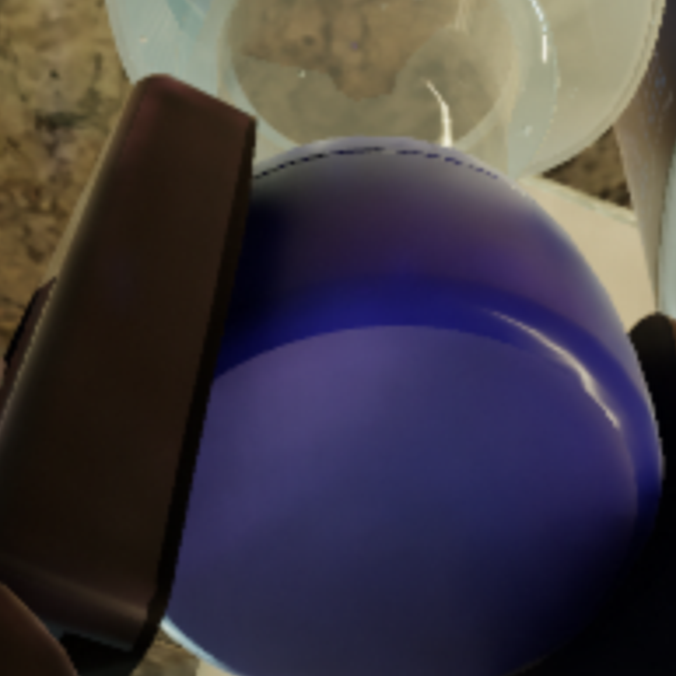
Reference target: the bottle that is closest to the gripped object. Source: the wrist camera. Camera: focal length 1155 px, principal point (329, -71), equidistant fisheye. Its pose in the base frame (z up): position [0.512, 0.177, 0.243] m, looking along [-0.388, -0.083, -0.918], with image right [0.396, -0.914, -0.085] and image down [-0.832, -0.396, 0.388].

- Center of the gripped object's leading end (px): (367, 329)
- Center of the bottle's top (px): (350, 213)
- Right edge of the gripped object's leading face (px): (578, 336)

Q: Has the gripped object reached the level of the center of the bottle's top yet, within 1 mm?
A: No
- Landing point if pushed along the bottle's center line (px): (375, 237)

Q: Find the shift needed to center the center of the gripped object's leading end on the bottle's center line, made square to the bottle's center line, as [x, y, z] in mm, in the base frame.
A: [1.2, 2.6, 0.0]

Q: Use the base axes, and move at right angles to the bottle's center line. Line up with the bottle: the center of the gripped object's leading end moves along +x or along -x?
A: +x

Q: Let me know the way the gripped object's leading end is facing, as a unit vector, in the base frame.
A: [-0.24, 0.00, -0.97]

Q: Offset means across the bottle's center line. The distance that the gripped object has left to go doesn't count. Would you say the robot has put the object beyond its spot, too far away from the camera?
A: Yes

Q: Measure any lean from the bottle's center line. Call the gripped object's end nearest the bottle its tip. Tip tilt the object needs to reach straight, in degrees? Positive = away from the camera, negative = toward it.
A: -13°

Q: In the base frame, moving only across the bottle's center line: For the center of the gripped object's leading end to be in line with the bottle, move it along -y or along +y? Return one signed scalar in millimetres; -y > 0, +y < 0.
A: -3

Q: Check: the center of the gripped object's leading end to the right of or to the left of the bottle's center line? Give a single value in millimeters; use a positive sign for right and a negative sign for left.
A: 2
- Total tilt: 14°
